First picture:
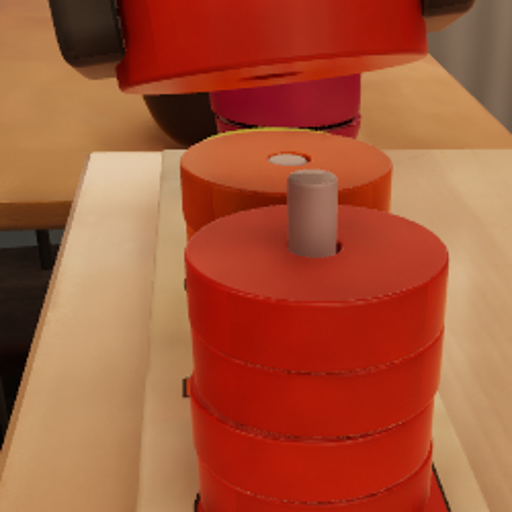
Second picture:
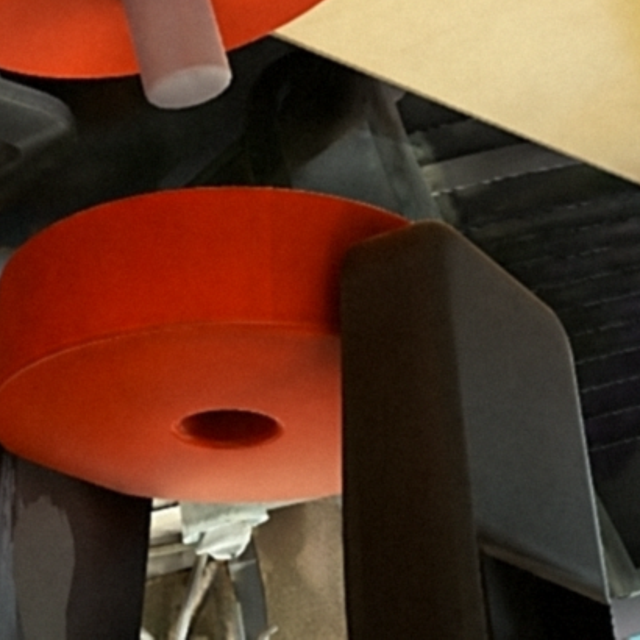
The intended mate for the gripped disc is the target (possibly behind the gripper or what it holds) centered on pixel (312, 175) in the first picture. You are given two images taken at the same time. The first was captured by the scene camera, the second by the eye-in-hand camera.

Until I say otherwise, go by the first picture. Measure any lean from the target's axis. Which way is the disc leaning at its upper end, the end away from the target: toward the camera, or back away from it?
Back away from it
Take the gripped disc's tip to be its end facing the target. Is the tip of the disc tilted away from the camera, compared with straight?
No
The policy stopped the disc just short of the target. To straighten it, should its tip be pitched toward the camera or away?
Its tip should be pitched away from the camera.
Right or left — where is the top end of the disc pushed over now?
It is pushed over to the left.
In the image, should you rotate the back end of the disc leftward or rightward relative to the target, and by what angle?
Rightward, 8°
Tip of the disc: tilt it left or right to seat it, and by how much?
Left by 8°
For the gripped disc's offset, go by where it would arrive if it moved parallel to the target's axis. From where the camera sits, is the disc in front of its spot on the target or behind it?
in front
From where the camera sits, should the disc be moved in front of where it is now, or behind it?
behind
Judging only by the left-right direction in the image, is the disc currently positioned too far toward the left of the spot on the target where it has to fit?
Yes
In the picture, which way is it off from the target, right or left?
left
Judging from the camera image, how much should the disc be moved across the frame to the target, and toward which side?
4.5 mm toward the right
